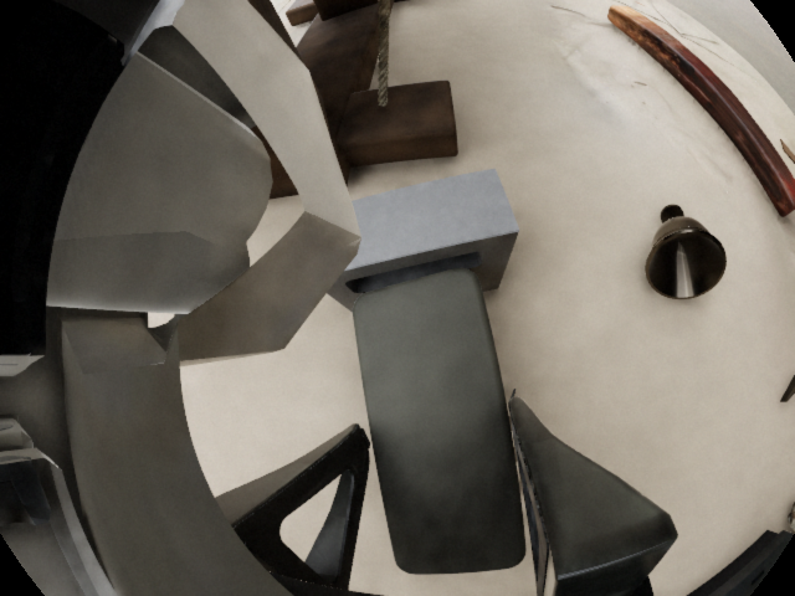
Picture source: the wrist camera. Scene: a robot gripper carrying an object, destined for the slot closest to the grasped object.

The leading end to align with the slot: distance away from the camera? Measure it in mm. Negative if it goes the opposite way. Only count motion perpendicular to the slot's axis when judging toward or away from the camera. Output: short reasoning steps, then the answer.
Leading end at (412, 282), slot at (415, 273)
Gap along the axis ≈ 3.2 mm
Pushed straight in, it lands at (411, 275)
Its miss has a component of 1.7 px farther from the camera
Scale that way ≈ 0.88 px/mm
Offset = 1.7 / 0.88 = 1.9 mm
Answer: -1.9
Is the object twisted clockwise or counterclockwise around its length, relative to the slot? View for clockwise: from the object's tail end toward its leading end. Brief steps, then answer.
Across its leading end, its midline runs from (361, 296) to (467, 268)
Matched to the slot, that would run from (358, 294) to (468, 270)
So it's rolled about 8° counterclockwise
Answer: counterclockwise
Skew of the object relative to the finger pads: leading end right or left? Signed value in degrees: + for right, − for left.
-1
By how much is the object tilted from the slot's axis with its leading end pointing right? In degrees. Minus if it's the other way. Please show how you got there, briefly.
Leading end at (412, 282)
50 mm back along its center line: (434, 403)
If it were straight, that would be at (435, 403)
The difference has a component of 0.8 px left
At about 2.6 px/mm, that's 0.8 / 2.6 = 0.3 mm
Its tail end leans asin(0.3 / 50) = 0° that way
Answer: 0
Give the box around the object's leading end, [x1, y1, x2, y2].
[358, 265, 468, 298]
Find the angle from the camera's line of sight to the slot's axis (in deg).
68°
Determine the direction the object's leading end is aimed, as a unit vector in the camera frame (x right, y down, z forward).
[-0.16, -0.94, 0.29]
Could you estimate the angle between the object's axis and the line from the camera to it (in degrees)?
71°
